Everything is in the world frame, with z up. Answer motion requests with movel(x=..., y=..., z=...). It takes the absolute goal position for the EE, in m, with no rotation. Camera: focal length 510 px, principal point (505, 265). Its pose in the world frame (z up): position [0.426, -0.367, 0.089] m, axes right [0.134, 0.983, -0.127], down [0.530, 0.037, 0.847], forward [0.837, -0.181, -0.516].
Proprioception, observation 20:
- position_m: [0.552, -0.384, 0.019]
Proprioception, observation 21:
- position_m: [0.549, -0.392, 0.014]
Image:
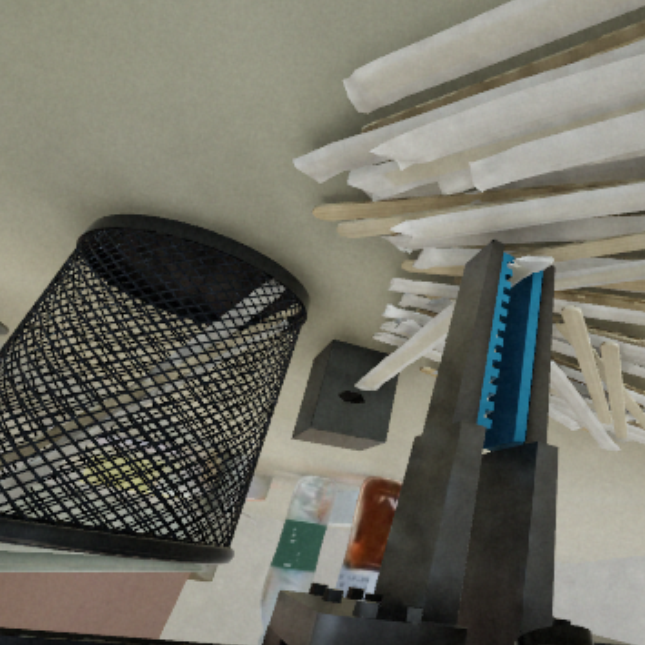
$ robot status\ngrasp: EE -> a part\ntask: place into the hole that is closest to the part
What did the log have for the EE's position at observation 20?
[0.552, -0.384, 0.019]
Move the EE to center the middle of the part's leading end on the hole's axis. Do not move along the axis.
movel(x=0.546, y=-0.395, z=0.020)
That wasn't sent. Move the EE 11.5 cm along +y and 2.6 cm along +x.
movel(x=0.575, y=-0.277, z=0.014)
